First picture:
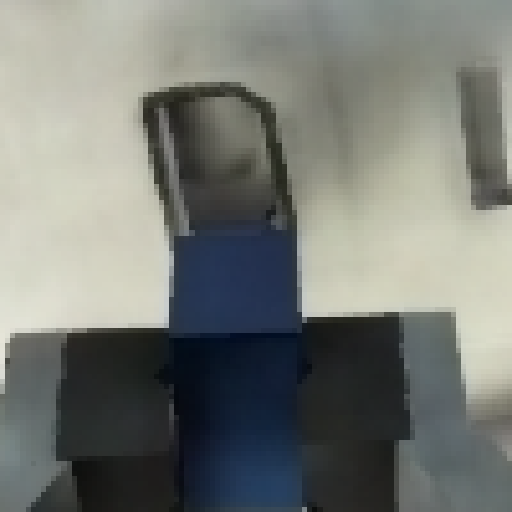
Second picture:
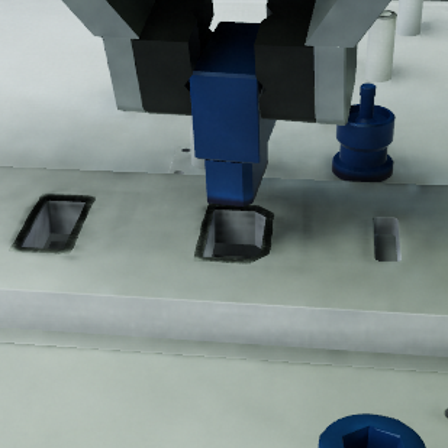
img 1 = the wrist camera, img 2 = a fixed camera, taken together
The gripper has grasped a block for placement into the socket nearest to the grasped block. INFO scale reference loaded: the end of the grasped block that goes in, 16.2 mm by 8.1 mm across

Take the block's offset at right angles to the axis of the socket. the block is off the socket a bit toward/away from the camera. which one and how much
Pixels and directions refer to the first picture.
away, 5 mm
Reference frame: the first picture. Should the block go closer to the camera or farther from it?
Closer
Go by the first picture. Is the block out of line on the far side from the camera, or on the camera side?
On the far side from the camera, 5 mm.
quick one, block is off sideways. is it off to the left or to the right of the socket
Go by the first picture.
to the right
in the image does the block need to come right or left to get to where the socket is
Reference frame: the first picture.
left
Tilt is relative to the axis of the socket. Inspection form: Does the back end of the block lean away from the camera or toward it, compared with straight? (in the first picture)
The back end leans 7° away from the camera.
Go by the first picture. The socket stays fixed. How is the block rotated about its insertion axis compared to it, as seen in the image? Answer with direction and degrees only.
clockwise 7 degrees
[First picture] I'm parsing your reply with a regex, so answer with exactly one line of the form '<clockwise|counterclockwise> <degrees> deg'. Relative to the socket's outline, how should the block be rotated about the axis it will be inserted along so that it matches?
counterclockwise 7 deg
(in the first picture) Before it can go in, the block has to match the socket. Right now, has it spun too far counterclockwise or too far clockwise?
clockwise
